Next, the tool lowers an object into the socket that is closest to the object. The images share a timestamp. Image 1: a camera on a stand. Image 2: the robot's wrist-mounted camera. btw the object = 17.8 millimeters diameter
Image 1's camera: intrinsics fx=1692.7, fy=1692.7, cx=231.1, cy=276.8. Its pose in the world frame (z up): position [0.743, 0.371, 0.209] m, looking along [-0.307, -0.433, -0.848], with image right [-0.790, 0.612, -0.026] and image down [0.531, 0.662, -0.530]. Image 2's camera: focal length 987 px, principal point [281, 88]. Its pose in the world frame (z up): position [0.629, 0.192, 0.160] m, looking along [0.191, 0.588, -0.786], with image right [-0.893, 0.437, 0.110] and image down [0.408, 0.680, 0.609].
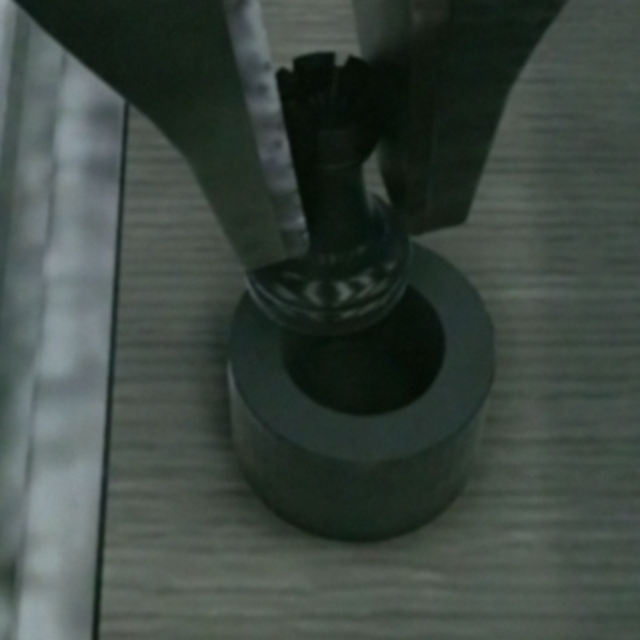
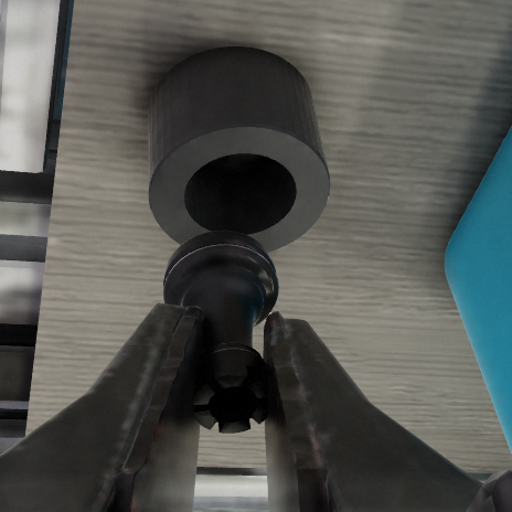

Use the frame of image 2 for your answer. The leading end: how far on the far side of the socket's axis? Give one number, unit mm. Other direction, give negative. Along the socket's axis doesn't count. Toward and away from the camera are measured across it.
0.0

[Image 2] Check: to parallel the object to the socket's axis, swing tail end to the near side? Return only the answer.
no

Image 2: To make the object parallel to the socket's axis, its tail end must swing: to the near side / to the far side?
far side

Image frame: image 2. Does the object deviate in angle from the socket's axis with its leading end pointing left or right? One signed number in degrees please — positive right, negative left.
-1
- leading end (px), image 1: [326, 274]
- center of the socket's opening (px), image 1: [362, 341]
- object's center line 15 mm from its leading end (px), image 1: [326, 178]
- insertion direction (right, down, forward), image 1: [0.03, 0.53, 0.85]
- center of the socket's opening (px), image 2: [240, 195]
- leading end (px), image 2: [219, 272]
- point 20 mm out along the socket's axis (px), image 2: [250, 285]
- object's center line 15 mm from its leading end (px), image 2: [226, 340]
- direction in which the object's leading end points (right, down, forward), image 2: [-0.12, -0.49, 0.86]
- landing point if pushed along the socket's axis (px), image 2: [213, 198]
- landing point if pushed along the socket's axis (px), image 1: [323, 350]

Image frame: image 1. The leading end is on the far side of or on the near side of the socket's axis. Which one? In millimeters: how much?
near side, 1.5 mm
